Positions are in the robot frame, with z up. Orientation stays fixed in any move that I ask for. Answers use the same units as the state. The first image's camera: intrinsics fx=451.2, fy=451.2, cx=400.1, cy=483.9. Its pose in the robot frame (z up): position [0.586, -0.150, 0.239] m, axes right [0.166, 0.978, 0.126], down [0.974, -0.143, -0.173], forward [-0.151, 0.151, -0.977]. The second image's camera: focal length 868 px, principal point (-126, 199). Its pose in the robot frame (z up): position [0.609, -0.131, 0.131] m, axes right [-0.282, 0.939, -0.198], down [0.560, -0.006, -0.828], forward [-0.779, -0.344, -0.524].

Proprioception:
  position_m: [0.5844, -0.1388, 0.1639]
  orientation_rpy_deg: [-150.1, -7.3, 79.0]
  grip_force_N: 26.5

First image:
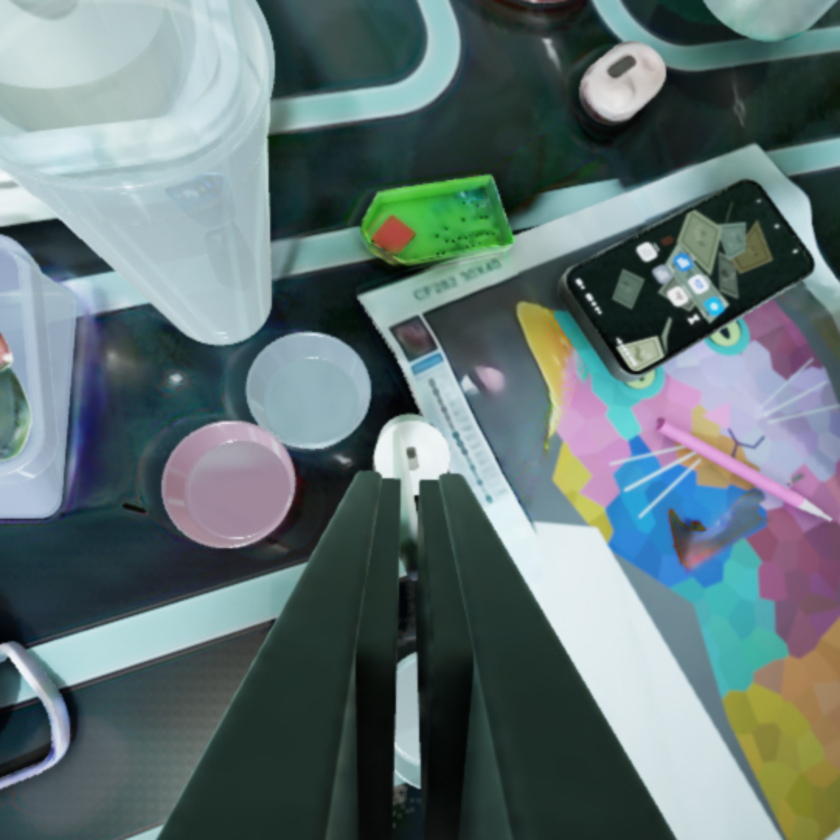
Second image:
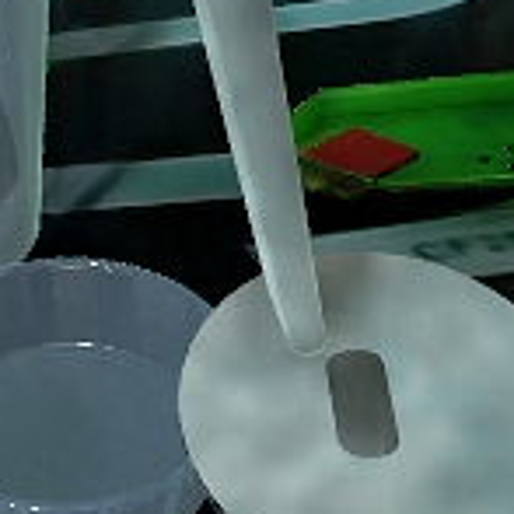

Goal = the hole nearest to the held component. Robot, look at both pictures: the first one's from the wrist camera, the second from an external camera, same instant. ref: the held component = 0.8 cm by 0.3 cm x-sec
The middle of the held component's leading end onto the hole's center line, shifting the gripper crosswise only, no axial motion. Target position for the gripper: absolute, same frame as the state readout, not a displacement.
[0.5920, -0.1346, 0.1617]
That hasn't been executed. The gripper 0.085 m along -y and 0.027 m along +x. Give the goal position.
[0.6114, -0.2238, 0.1639]
